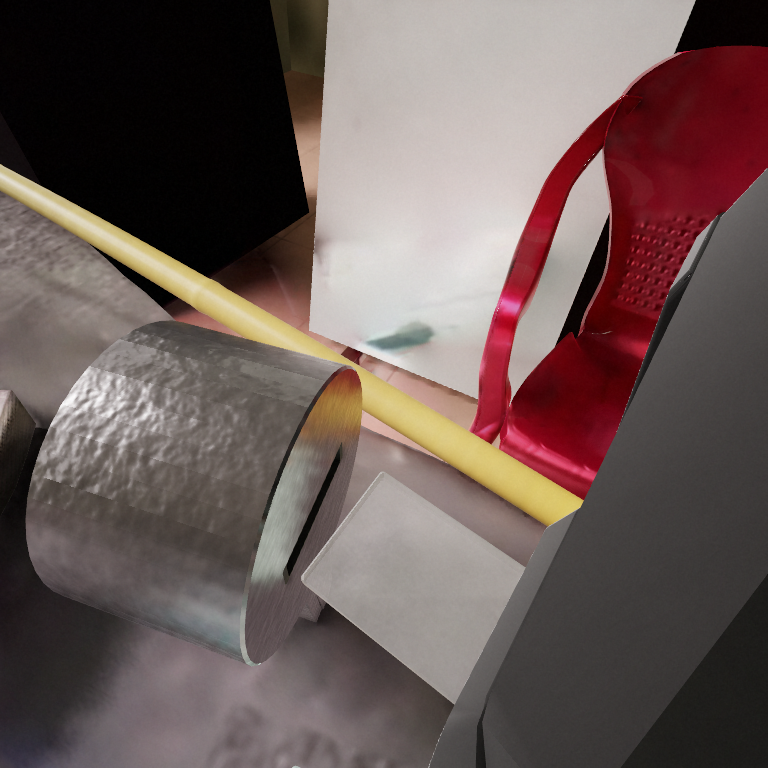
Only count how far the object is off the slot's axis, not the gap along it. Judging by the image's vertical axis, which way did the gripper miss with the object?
Down

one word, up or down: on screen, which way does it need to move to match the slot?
up

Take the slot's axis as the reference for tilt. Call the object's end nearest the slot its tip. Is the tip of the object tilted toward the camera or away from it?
away

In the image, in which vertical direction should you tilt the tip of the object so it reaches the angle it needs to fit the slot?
Down

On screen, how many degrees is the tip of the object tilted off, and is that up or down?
18°, up
